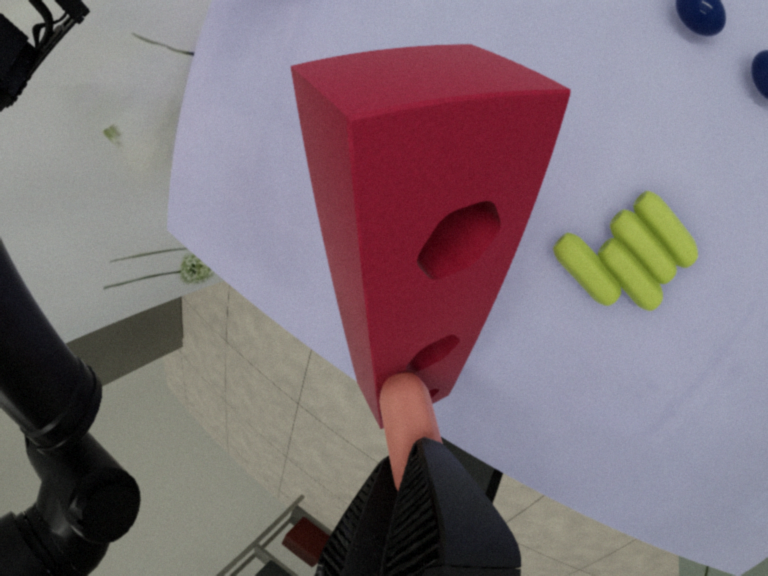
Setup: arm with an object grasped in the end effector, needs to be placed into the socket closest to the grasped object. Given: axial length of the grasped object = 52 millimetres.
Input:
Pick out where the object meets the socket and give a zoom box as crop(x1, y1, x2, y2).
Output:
crop(260, 270, 490, 500)
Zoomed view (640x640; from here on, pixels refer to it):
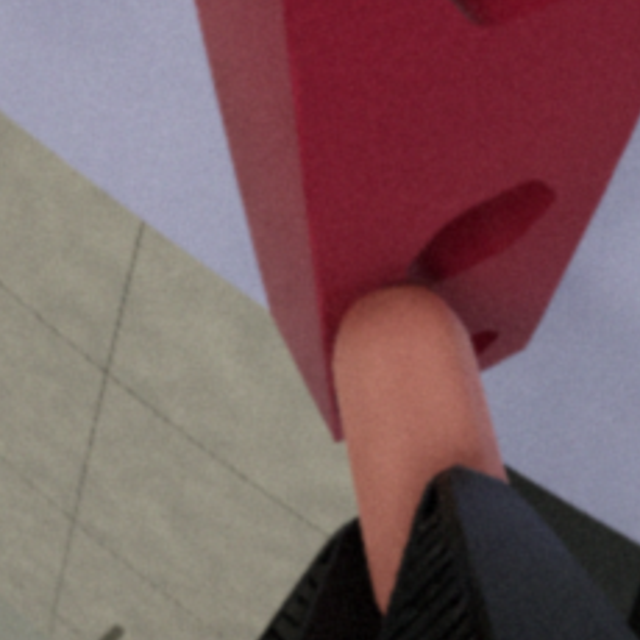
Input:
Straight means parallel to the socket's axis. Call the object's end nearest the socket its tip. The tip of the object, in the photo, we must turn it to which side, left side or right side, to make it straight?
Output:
left
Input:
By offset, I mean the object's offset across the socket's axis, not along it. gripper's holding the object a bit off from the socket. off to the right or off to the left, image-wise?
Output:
to the left
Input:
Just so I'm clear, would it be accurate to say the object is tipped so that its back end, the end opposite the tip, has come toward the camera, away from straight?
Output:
Yes
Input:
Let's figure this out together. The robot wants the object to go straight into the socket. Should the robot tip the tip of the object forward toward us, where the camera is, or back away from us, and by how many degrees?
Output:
Forward toward us, 10 degrees.
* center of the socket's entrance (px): [483, 234]
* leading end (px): [390, 304]
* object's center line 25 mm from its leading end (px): [424, 458]
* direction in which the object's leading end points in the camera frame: [-0.17, -0.73, 0.66]
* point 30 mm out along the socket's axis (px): [587, 401]
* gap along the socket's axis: 1.8 mm
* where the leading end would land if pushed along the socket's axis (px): [385, 294]
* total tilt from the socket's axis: 17°
